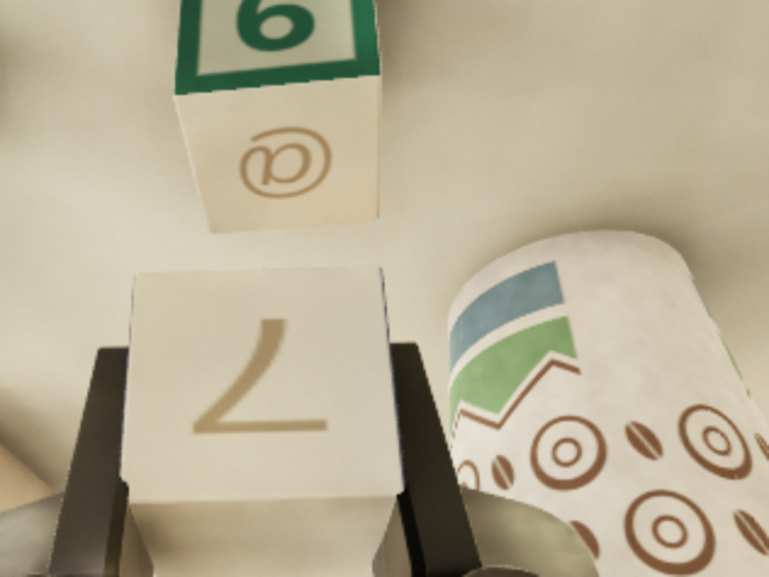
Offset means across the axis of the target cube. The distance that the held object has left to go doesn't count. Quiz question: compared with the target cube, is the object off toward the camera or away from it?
Toward it

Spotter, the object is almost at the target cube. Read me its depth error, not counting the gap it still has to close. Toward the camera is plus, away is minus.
+1.8 mm

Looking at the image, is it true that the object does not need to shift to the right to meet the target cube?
No

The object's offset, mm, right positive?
-3.8 mm

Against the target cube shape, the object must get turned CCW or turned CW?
CCW

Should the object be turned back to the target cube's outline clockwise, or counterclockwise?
counterclockwise

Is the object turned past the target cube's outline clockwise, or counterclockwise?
clockwise
